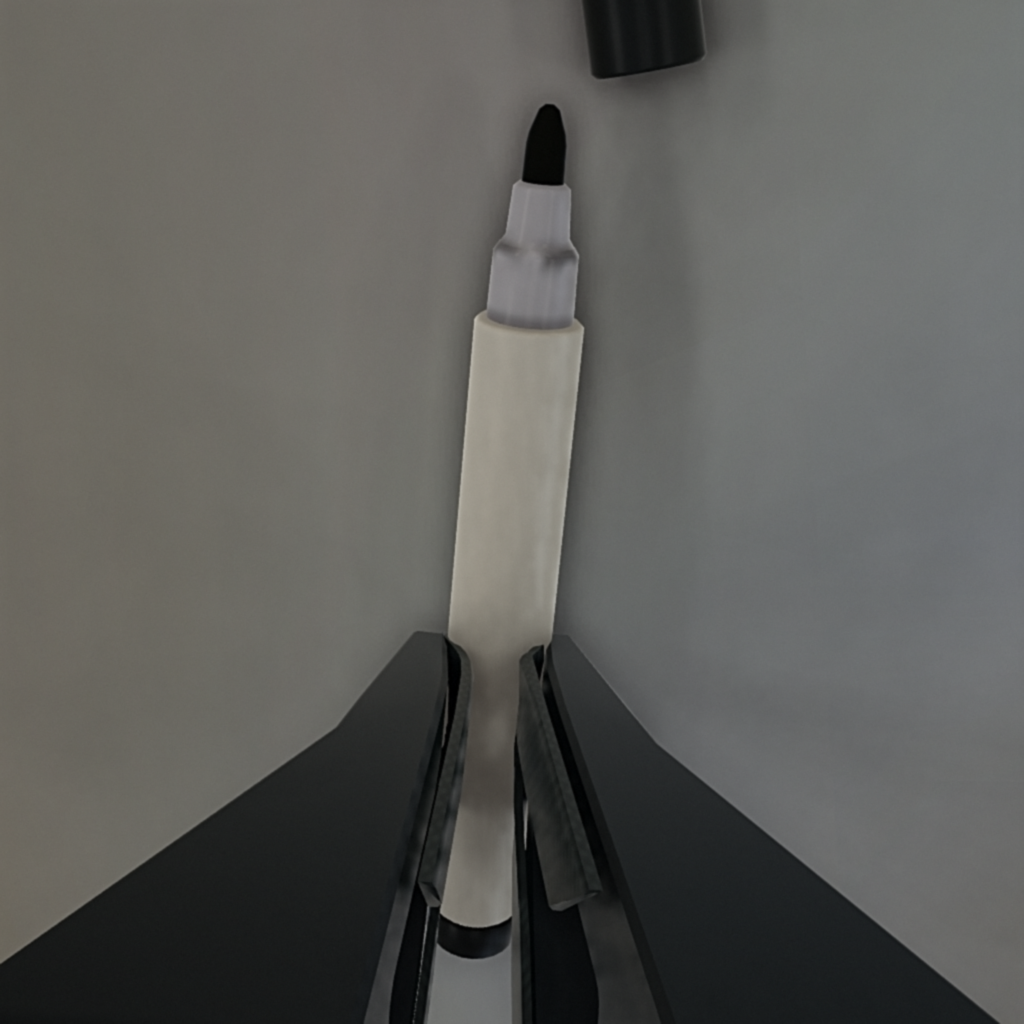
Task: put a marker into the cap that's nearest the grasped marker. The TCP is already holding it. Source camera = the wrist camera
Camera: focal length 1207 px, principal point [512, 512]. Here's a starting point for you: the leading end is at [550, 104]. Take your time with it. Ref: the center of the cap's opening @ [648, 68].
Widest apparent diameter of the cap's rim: 98 px
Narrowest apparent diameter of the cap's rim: 4 px
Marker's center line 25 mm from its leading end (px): [525, 368]
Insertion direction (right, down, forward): [-0.17, -0.92, -0.36]
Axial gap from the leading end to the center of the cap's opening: 1 mm
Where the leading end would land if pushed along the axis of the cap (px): [547, 88]
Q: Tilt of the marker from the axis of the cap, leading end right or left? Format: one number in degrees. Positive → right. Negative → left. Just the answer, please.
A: 15.0
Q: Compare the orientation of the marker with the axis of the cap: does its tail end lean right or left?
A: Left
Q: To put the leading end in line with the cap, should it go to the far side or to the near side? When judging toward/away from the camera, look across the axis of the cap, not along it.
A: Far side
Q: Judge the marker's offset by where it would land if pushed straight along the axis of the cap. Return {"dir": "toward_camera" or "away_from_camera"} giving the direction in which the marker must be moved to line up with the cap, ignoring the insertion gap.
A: {"dir": "away_from_camera"}
